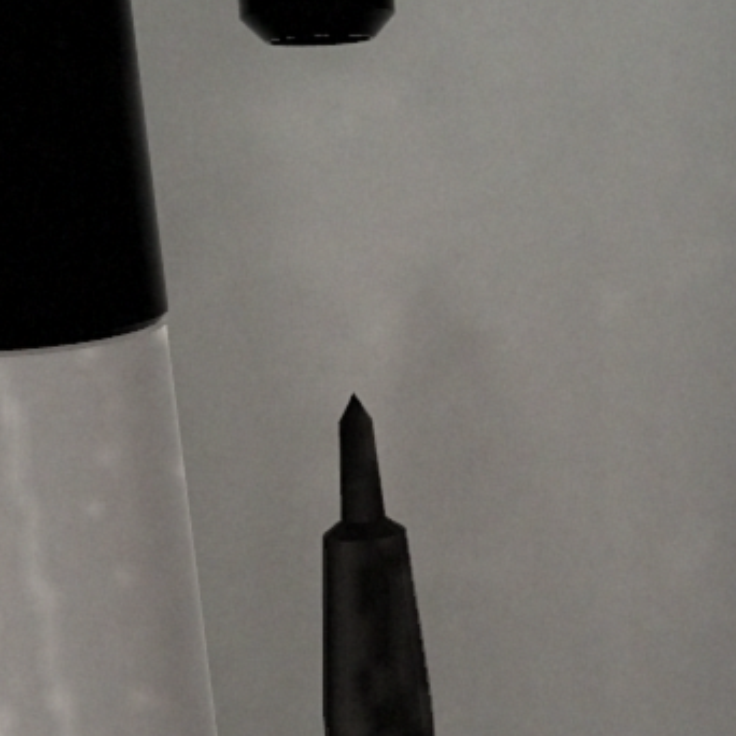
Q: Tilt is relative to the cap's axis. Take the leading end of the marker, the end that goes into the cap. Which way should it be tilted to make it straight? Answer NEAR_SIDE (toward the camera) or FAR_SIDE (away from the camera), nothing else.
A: NEAR_SIDE
